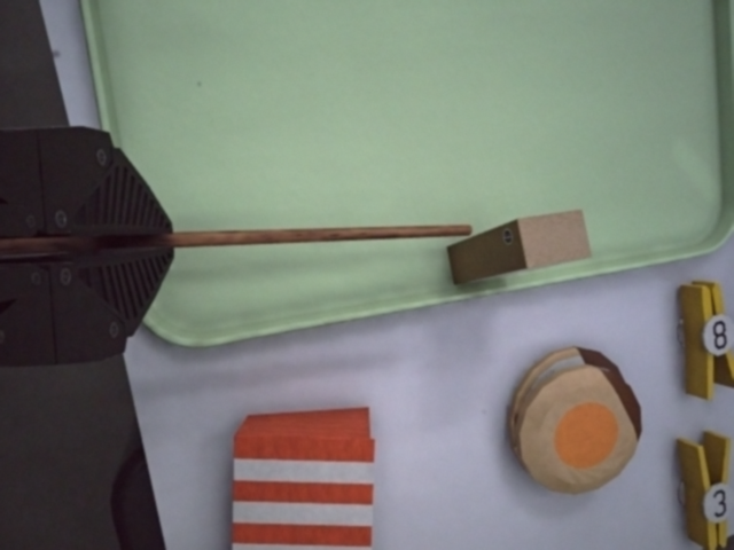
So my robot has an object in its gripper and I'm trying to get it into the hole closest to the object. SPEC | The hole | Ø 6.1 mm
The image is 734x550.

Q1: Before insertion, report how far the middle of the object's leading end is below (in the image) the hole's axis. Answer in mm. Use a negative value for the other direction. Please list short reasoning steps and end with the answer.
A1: Leading end at (470, 230), hole at (507, 236)
Gap along the axis ≈ 13.7 mm
Pushed straight in, it lands at (496, 226)
Its miss has a component of 11.9 px up in the image
Scale that way ≈ 2.21 px/mm
Offset = 11.9 / 2.21 = 5.4 mm
Final answer: -5.4

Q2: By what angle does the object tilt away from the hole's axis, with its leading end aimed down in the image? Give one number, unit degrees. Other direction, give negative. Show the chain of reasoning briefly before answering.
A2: Leading end at (470, 230)
50 mm back along its center line: (365, 233)
If it were straight, that would be at (366, 245)
The difference has a component of 11.6 px up in the image
At about 2.36 px/mm, that's 11.6 / 2.36 = 4.9 mm
Its tail end leans asin(4.9 / 50) = 6° that way, so its leading end points down in the image
Final answer: 6

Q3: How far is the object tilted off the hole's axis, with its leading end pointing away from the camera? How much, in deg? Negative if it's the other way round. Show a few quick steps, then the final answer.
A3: If it were straight, the object would be seen about 61° from end-on
It's seen about 61° from end-on
Its tail end leans 61 - 61 = 0°
Final answer: 0

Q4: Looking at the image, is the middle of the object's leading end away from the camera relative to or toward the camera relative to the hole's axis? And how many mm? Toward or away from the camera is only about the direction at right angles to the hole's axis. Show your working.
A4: Leading end at (470, 230), hole at (507, 236)
Gap along the axis ≈ 13.7 mm
Pushed straight in, it lands at (496, 226)
Its miss has a component of 9.5 px away from the camera
Scale that way ≈ 1.2 px/mm
Offset = 9.5 / 1.2 = 7.9 mm
Final answer: away, 7.9 mm

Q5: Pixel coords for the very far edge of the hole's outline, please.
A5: (503, 237)

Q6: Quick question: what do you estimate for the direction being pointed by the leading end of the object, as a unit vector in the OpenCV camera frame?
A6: [0.95, -0.06, 0.32]
